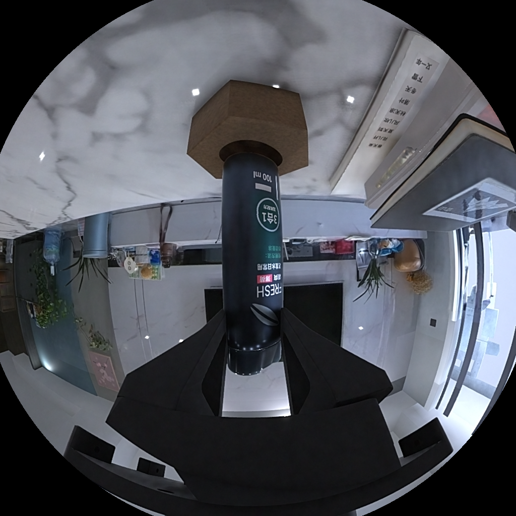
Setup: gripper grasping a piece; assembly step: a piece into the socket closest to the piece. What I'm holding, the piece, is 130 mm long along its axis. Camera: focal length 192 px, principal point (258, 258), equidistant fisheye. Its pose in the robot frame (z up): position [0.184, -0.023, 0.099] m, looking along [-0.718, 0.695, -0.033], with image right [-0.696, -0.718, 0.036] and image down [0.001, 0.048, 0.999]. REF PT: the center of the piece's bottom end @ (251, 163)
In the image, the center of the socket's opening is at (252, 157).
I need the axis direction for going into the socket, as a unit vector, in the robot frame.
[0.00, 0.00, -1.00]
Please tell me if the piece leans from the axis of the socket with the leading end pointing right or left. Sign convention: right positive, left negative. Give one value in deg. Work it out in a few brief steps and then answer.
Leading end at (251, 163)
50 mm back along its center line: (252, 238)
If it were straight, that would be at (253, 238)
The difference has a component of 1.1 px left
At about 1.7 px/mm, that's 1.1 / 1.7 = 0.6 mm
Its back end leans asin(0.6 / 50) = 1° that way, so its leading end points right
=> 1
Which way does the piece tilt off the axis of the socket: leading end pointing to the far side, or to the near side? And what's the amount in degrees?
near side, 1 deg
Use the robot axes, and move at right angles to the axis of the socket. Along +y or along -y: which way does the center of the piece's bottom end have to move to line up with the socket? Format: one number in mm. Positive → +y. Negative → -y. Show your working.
Move right ≈ 0.4 mm, along [-0.71, -0.71, 0.00]
Move to the far side ≈ -3.6 mm, along [-0.71, 0.71, 0.00]
y: 0.4 × -0.71 + -3.6 × 0.71 = -2.8 mm
=> -2.8
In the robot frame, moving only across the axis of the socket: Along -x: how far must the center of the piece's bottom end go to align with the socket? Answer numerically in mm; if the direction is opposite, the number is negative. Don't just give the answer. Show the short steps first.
Move right ≈ 0.4 mm, along [-0.71, -0.71, 0.00]
Move to the far side ≈ -3.6 mm, along [-0.71, 0.71, 0.00]
x: 0.4 × -0.71 + -3.6 × -0.71 = 2.3 mm
=> -2.3
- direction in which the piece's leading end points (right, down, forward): [-0.02, -1.00, 0.01]
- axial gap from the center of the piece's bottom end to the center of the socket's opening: 1.9 mm
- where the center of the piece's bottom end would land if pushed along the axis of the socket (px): (251, 160)
